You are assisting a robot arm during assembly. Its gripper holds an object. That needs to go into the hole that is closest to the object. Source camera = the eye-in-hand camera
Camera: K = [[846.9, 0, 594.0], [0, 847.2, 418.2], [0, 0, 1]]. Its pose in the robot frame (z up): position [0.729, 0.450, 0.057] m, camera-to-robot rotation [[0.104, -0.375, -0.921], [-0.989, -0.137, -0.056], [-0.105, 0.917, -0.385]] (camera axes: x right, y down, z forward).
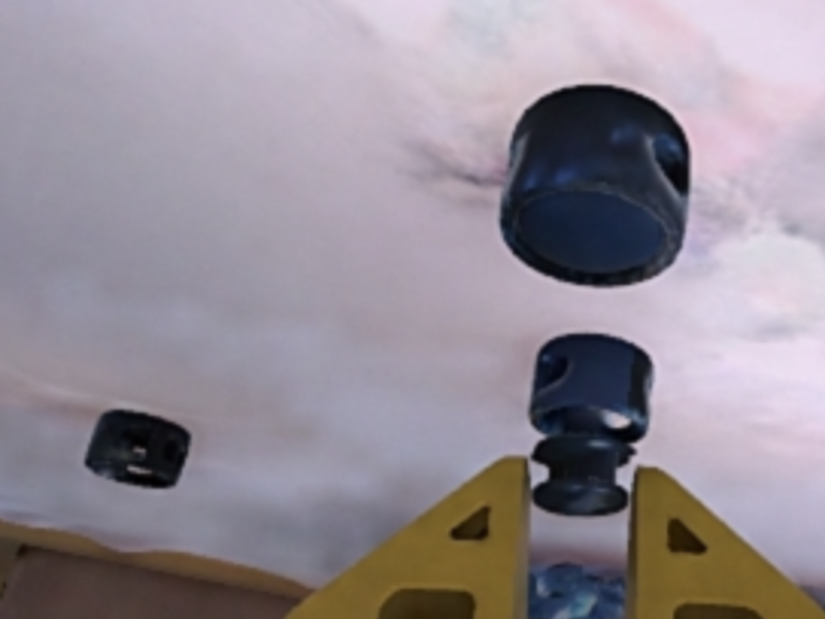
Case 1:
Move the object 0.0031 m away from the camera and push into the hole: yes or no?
No. That move goes the wrong way. Swing the object's back end 4° left, pivoting on its leading end. Shift the object 0.0031 m toward the camera. Then push it straight in.
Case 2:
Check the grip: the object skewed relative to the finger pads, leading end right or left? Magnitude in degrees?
0°
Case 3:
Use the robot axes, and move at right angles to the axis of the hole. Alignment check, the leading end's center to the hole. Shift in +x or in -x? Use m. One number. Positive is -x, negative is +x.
-0.0031
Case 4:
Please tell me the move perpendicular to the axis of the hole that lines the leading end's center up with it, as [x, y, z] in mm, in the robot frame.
[3.1, -0.2, 0.0]
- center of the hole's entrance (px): (587, 427)
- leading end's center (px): (582, 450)
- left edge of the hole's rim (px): (538, 421)
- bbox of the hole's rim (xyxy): [538, 407, 637, 445]
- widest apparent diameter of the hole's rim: 99 px
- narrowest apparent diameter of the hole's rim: 37 px
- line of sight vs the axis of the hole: 68°
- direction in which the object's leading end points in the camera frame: [0.04, -0.92, 0.39]
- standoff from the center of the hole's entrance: 0.0022 m
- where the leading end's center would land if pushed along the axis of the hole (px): (584, 435)
